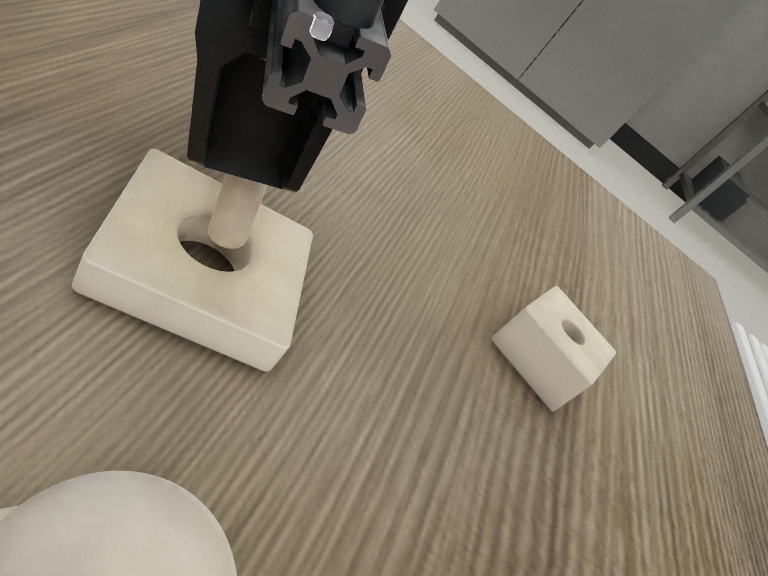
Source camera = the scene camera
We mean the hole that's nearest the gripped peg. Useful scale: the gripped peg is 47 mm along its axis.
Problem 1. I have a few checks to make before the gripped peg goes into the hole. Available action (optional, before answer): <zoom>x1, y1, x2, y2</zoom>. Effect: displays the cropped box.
<zoom>130, 140, 290, 300</zoom>
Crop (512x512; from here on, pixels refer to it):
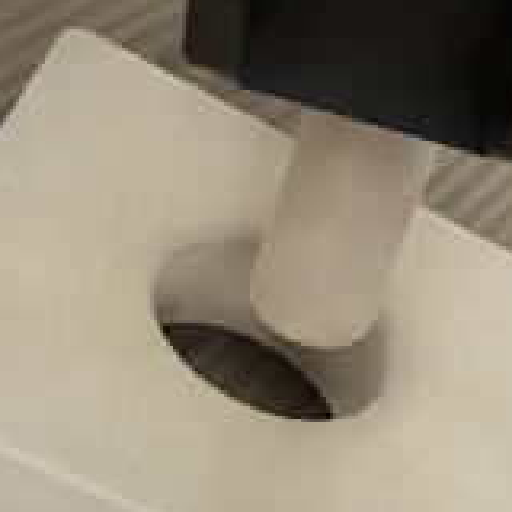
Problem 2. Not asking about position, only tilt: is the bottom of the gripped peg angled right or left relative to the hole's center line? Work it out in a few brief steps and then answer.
Bottom at [309, 308]
10 mm back along its center line: [346, 204]
If it were straight, that would be at [366, 212]
The difference has a component of 20.9 px left
At about 15.1 px/mm, that's 20.9 / 15.1 = 1.4 mm
Its back end leans asin(1.4 / 10) = 8° that way, so its bottom points right
Answer: Right
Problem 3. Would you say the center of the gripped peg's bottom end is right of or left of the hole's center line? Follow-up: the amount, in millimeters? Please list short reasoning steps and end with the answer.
Bottom at [309, 308], hole at [277, 321]
Gap along the axis ≈ 2.0 mm
Pushed straight in, it lands at [299, 327]
Its miss has a component of 21.6 px right
Scale that way ≈ 14.37 px/mm
Offset = 21.6 / 14.37 = 1.5 mm
Answer: Right, 1.5 mm
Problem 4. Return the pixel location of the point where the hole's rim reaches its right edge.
[387, 382]
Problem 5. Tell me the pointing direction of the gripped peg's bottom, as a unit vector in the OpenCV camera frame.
[-0.41, 0.66, 0.62]
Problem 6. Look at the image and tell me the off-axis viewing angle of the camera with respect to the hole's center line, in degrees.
49°
